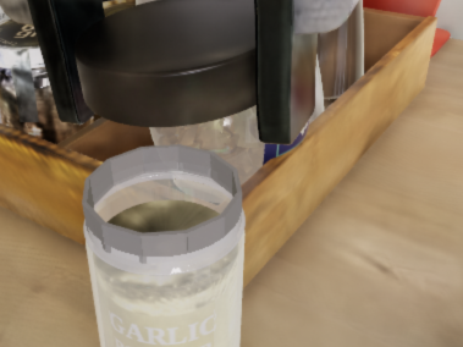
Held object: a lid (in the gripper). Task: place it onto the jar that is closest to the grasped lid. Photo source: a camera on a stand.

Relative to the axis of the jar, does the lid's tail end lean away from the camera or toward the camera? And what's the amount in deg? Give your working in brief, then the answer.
Lower end at (183, 79)
10 mm back along its center line: (178, 40)
If it were straight, that would be at (181, 40)
The difference has a component of 0.3 px away from the camera
At about 1.54 px/mm, that's 0.3 / 1.54 = 0.2 mm
Its tail end leans asin(0.2 / 10) = 1° that way, so its lower end points toward the camera
So: Away, 1 degree

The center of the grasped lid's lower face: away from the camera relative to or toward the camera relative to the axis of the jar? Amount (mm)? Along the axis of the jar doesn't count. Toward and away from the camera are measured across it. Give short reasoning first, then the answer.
Lower end at (183, 79), jar at (161, 185)
Gap along the axis ≈ 32.2 mm
Pushed straight on, it lands at (189, 184)
Its miss has a component of 1.0 px toward the camera
Scale that way ≈ 1.96 px/mm
Offset = 1.0 / 1.96 = 0.5 mm
So: Toward, 0.5 mm

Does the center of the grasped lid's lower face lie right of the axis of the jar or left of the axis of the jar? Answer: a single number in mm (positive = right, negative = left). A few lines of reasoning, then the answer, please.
Lower end at (183, 79), jar at (161, 185)
Gap along the axis ≈ 32.2 mm
Pushed straight on, it lands at (189, 184)
Its miss has a component of 27.9 px right
Scale that way ≈ 3.48 px/mm
Offset = 27.9 / 3.48 = 8.0 mm
So: 8.0

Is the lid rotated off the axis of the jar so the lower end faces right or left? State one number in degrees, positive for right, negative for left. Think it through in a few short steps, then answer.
Lower end at (183, 79)
10 mm back along its center line: (178, 40)
If it were straight, that would be at (181, 40)
The difference has a component of 3.0 px left
At about 4.1 px/mm, that's 3.0 / 4.1 = 0.7 mm
Its tail end leans asin(0.7 / 10) = 4° that way, so its lower end points right
So: 4

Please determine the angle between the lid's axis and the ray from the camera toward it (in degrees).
67 degrees

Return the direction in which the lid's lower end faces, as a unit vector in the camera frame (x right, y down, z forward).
[0.13, 0.79, 0.60]

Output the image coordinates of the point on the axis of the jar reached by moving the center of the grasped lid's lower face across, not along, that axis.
(152, 80)

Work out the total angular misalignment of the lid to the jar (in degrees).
4 degrees
